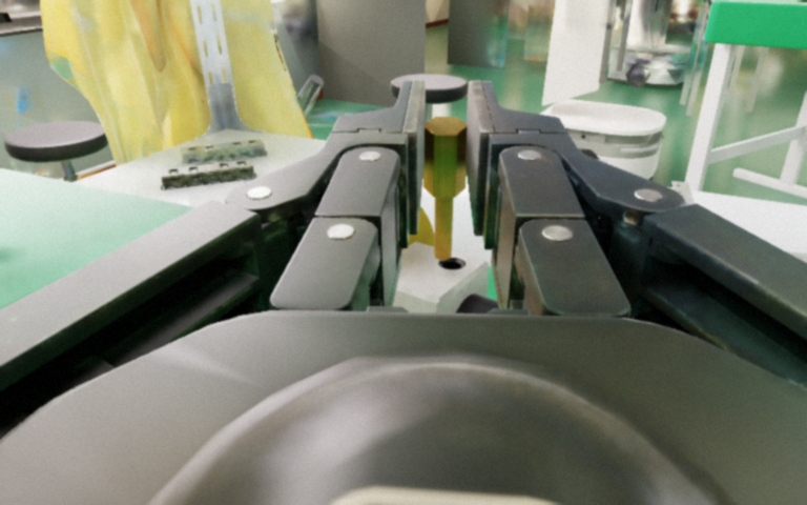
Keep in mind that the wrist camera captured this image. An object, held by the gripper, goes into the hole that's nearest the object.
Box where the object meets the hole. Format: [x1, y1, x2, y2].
[340, 130, 520, 310]
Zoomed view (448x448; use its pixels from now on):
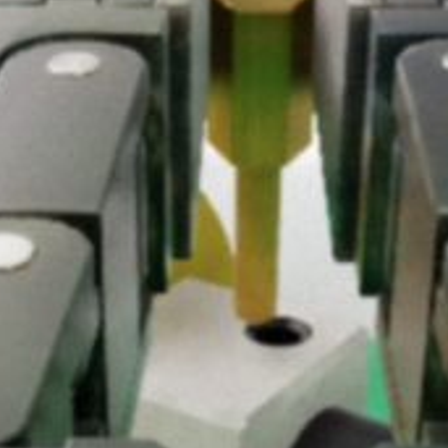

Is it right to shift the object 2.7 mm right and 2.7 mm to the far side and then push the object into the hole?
No. Tilt the object's tail end 11° to the far side, pivoting on its leading end. Then make that move, and slide it straight in.

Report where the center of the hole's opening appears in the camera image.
[278, 331]

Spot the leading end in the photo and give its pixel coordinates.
[255, 315]

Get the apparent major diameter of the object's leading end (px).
44 px

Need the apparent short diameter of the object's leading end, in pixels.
26 px

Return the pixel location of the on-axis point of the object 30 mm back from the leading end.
[260, 84]

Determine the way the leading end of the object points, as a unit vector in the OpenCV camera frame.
[0.02, 0.80, 0.60]

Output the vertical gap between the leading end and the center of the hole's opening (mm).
3.4 mm

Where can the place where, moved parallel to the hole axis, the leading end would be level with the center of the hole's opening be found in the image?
[254, 341]

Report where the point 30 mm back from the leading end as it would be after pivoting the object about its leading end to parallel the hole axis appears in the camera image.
[259, 63]
